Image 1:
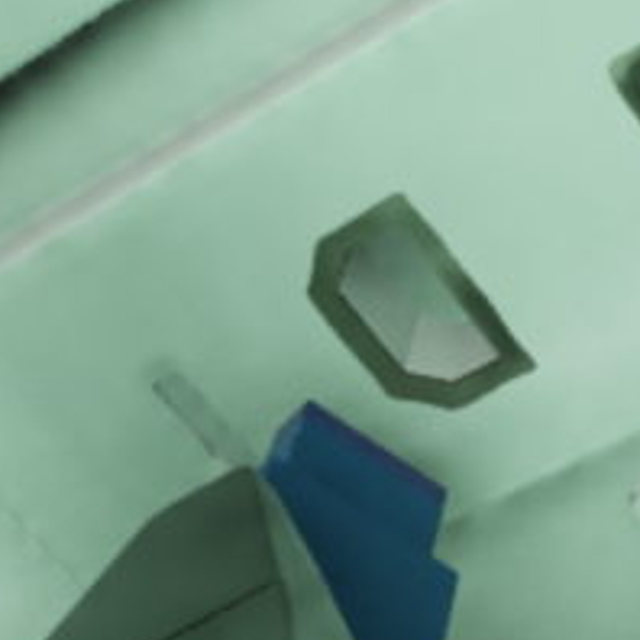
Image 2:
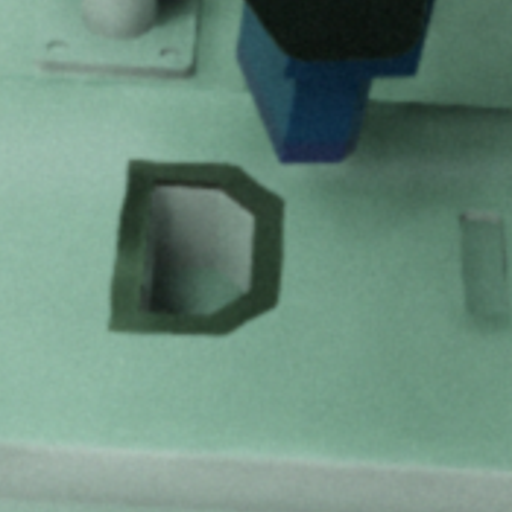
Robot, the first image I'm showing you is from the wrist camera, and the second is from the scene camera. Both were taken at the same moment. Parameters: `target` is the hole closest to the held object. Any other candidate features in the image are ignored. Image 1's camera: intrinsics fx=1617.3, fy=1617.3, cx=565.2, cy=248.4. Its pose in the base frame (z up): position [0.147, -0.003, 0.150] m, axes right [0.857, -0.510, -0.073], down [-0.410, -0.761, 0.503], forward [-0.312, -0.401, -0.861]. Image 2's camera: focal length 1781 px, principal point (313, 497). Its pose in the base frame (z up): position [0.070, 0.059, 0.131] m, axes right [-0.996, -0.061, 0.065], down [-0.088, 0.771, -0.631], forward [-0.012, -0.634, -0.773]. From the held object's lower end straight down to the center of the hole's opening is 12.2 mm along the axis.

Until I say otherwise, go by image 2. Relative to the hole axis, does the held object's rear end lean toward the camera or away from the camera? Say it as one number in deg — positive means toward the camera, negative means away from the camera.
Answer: -4

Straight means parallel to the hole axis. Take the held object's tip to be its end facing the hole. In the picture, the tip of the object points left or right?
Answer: left

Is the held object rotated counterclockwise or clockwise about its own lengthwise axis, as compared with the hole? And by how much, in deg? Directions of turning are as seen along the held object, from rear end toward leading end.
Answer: counterclockwise, 18 degrees

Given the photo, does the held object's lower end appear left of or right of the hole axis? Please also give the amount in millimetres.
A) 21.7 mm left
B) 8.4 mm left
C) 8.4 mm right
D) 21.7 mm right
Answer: C

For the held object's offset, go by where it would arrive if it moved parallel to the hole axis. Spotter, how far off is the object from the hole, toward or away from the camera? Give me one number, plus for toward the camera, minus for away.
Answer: -6.2 mm

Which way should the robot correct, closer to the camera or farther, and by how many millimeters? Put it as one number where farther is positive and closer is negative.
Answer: -6.2 mm
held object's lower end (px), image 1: (357, 465)
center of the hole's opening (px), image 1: (408, 313)
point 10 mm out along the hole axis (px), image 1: (392, 370)
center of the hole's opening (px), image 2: (199, 247)
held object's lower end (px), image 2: (297, 107)
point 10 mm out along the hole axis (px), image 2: (201, 165)
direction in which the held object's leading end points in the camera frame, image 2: [-0.17, 0.68, 0.72]
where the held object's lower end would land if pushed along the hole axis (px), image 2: (290, 208)
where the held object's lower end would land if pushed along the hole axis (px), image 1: (379, 392)
